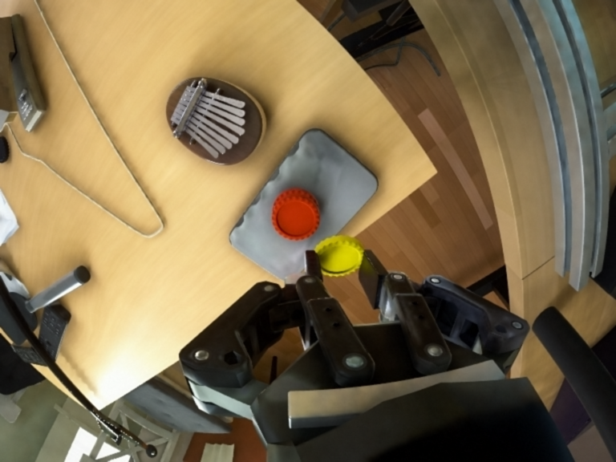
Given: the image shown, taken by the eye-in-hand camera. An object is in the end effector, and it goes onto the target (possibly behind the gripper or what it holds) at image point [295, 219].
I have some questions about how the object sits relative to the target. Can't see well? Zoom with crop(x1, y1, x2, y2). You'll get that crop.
crop(230, 120, 420, 310)
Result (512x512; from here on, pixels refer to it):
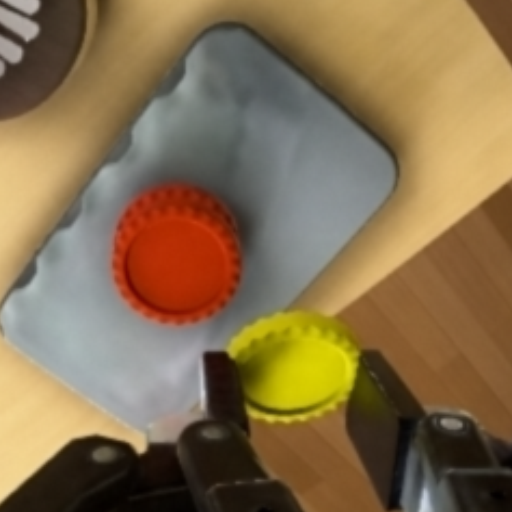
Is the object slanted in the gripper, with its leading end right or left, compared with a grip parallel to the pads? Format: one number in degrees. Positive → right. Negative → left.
0
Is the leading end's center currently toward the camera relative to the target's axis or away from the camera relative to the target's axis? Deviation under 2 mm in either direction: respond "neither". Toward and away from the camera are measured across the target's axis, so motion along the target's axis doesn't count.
away
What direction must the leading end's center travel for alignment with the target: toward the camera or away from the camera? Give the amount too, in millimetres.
toward, 16 mm
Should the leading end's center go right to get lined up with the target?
no
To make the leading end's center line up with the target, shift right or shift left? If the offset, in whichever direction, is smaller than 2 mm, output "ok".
left
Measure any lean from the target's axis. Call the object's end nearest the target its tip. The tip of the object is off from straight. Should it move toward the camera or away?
away
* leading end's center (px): (291, 360)
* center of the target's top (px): (176, 268)
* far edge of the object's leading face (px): (288, 404)
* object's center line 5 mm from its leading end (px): (293, 376)
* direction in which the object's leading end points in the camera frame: [-0.06, -0.67, 0.74]
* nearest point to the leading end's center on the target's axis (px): (172, 305)
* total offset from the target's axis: 30 mm
